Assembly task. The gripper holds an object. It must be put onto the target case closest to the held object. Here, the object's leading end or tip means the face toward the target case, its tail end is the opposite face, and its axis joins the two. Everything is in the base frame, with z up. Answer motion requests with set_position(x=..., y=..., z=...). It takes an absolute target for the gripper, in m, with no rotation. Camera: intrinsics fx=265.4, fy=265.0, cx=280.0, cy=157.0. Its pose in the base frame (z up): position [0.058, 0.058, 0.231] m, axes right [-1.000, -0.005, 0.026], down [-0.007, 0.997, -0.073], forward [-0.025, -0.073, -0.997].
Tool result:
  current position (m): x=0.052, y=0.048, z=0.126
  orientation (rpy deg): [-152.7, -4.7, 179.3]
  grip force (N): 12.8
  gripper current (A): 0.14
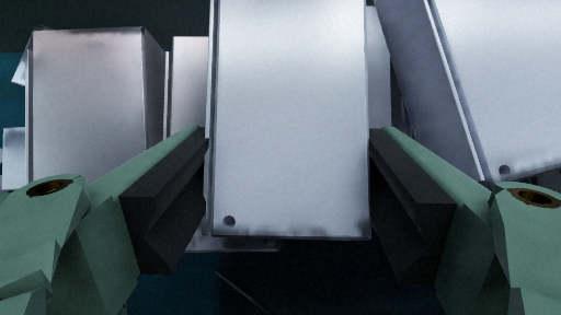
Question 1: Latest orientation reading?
[-152.7, -4.7, 179.3]

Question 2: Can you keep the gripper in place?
set_position(x=0.052, y=0.048, z=0.126)
